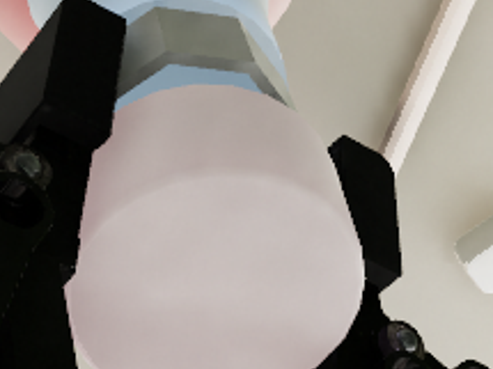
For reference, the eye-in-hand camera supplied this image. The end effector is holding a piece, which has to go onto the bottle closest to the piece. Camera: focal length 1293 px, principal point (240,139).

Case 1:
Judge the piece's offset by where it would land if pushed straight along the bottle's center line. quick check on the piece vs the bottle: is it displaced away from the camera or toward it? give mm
away from the camera, 5.2 mm

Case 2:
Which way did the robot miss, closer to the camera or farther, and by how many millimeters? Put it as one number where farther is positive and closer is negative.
+5.2 mm

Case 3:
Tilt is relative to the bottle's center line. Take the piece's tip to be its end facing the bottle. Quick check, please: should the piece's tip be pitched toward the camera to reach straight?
No

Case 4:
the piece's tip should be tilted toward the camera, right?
no

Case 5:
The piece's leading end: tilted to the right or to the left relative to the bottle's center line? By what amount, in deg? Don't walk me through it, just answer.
Right, 2°

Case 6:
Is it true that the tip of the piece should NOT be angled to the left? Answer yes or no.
no
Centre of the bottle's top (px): (191,154)
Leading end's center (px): (200,205)
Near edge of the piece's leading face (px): (171,87)
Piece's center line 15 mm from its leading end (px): (214,291)
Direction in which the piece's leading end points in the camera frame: [-0.12, -0.52, 0.85]
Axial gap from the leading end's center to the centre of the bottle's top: 2.1 mm
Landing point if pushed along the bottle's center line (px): (198,196)
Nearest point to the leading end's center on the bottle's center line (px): (193,163)
